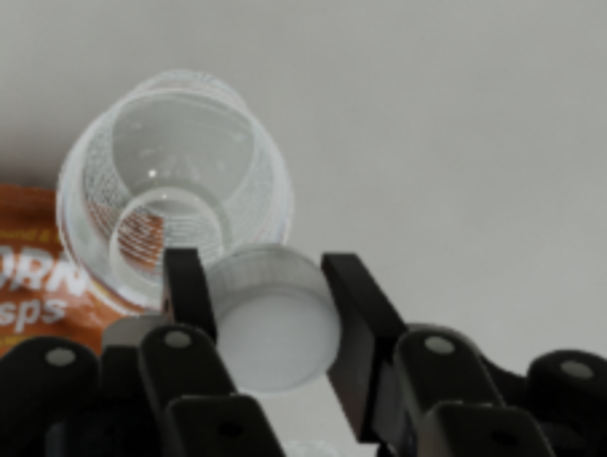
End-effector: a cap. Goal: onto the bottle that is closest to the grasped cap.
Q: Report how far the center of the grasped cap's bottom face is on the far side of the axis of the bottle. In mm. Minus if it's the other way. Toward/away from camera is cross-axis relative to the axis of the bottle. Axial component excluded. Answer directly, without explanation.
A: 8.6
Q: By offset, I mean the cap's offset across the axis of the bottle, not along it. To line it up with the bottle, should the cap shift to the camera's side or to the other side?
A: the camera's side
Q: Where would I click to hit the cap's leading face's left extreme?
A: [190, 306]
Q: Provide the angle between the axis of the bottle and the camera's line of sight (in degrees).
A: 14.2
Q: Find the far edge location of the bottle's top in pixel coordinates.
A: [172, 301]
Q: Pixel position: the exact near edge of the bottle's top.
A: [164, 176]
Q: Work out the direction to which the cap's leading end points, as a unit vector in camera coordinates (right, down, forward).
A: [0.02, -0.50, 0.87]
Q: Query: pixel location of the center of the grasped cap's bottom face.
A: [259, 301]
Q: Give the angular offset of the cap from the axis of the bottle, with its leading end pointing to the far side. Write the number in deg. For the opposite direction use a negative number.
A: -16.5
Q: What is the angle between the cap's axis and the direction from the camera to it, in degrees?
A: 35.6
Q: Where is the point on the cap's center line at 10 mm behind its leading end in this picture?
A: [266, 330]
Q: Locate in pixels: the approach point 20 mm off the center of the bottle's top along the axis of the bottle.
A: [164, 263]
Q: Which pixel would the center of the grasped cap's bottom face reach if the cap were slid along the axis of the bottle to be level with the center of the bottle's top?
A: [252, 271]
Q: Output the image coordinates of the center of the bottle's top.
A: [168, 240]
